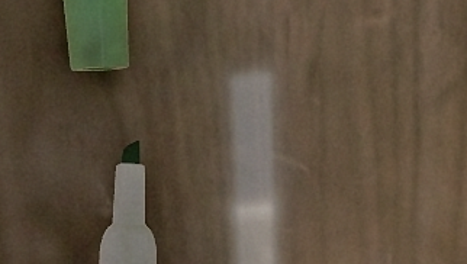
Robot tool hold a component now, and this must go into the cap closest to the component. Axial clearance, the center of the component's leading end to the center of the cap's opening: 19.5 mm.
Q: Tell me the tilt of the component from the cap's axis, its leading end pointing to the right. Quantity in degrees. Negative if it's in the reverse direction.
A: 5
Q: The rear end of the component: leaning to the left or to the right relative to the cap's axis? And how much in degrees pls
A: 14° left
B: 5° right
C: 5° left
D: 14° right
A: C
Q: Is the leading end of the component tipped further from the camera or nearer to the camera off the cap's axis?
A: Further
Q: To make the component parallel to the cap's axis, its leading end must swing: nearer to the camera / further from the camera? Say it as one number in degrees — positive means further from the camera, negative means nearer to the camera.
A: -10
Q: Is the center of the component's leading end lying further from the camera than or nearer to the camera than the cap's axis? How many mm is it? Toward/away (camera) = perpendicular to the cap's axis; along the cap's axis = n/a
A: Unclear from this view: somewhere between 9.0 mm nearer and 14.0 mm further. A closer look or another angle would help.
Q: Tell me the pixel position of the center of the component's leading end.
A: (134, 140)
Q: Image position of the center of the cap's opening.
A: (99, 68)
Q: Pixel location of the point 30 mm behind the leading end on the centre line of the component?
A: (131, 248)
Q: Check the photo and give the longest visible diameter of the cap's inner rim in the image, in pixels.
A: 35 px
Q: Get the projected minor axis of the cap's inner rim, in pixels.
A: 2 px
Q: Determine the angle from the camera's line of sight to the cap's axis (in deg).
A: 86°
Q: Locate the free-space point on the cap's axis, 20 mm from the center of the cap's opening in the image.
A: (104, 143)
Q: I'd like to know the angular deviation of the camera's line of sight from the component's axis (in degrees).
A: 83°
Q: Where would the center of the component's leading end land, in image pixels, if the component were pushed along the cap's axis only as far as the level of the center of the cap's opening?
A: (130, 66)
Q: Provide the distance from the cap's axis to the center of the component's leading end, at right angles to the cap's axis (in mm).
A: 8.6 mm
